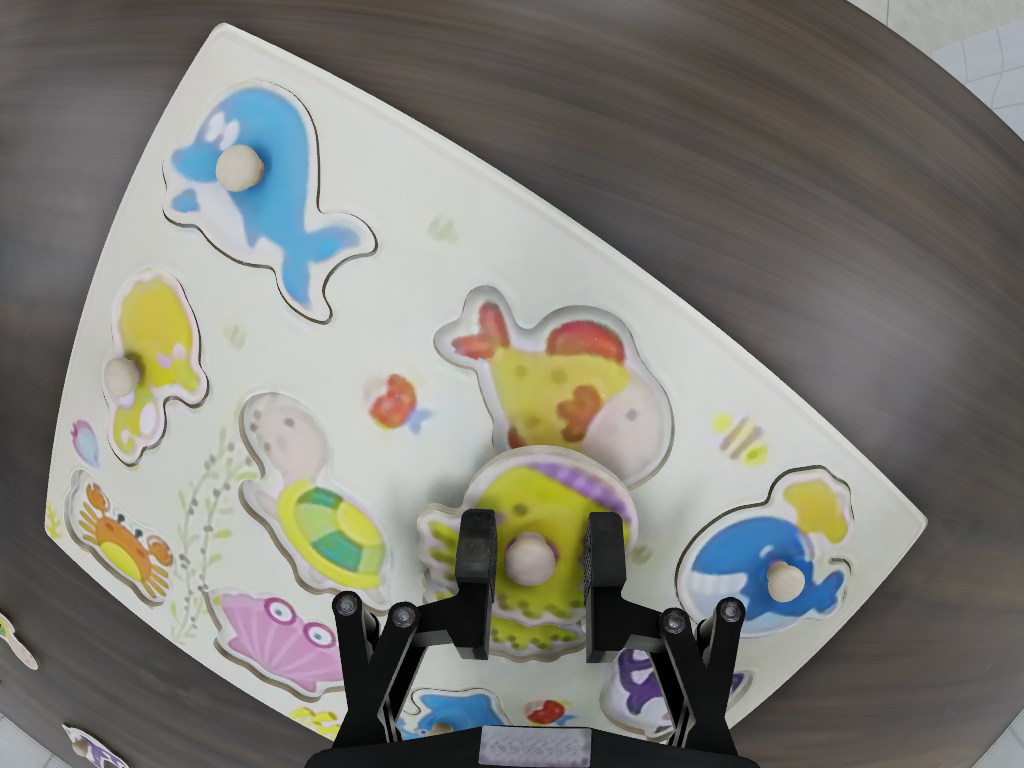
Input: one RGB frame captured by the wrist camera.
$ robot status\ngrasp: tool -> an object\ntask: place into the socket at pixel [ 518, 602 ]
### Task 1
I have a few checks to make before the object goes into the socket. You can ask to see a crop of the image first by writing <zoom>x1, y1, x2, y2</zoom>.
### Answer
<zoom>330, 180, 900, 750</zoom>
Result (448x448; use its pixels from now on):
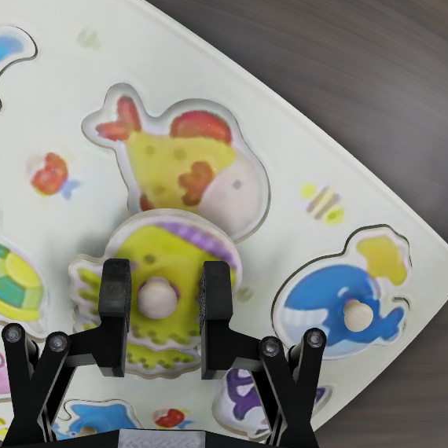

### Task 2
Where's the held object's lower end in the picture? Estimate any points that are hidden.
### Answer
(156, 287)

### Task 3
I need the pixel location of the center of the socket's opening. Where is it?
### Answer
(147, 331)

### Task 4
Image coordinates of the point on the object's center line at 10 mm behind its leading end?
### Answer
(156, 305)

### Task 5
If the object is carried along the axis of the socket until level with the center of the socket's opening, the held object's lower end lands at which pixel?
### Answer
(156, 269)

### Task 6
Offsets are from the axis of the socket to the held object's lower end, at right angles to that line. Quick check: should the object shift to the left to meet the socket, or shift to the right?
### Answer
It should shift to the left.

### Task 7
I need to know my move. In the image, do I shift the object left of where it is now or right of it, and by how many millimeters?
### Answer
Left of it, 3.3 mm

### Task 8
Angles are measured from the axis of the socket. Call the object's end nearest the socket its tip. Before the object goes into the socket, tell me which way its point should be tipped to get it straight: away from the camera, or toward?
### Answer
Away

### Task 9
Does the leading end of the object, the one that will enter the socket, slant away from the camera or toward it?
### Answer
toward

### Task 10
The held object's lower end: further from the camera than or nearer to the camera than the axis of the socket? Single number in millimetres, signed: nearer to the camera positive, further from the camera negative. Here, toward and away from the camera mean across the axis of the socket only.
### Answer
29.7

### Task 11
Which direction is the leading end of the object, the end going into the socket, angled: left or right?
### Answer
right

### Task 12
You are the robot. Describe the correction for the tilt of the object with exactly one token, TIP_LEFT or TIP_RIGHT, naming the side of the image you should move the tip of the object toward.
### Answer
TIP_LEFT

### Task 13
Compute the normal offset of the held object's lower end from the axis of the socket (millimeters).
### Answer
29.9
